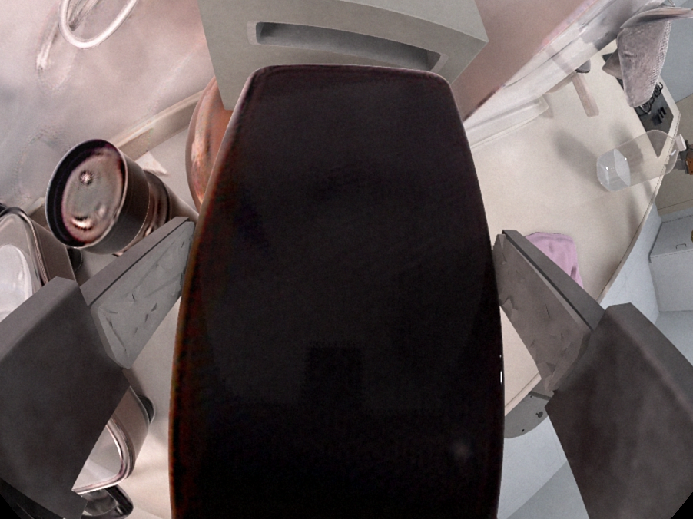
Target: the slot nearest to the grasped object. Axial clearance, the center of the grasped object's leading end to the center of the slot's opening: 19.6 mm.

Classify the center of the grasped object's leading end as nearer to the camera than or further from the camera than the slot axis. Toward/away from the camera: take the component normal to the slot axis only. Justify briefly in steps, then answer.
Leading end at [348, 71], slot at [350, 43]
Gap along the axis ≈ 19.6 mm
Pushed straight in, it lands at [350, 39]
Its miss has a component of 4.2 px nearer to the camera
Scale that way ≈ 1.6 px/mm
Offset = 4.2 / 1.6 = 2.6 mm
=> nearer

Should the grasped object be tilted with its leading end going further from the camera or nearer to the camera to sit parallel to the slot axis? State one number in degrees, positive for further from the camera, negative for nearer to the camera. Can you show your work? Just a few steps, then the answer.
If it were straight, the grasped object would be seen about 49° from end-on
It's seen about 34° from end-on
Its tail end leans 49 - 34 = 15° nearer to the camera, so its leading end points further from the camera
=> -15

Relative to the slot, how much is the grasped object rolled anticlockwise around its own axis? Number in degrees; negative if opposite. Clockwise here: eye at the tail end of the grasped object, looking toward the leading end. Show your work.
Across its leading end, its midline runs from [263, 72] to [433, 78]
Matched to the slot, that would run from [262, 59] to [429, 90]
So it's rolled about 11° anticlockwise
=> 11

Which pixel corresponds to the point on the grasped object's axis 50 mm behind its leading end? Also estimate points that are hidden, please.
[344, 170]

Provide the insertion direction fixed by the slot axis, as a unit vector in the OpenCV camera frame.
[0.04, -0.98, 0.18]

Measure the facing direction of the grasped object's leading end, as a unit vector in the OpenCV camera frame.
[0.03, -0.90, 0.43]

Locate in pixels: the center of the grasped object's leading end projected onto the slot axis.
[348, 75]

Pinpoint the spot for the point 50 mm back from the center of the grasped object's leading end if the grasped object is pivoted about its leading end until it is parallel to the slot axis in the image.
[342, 190]
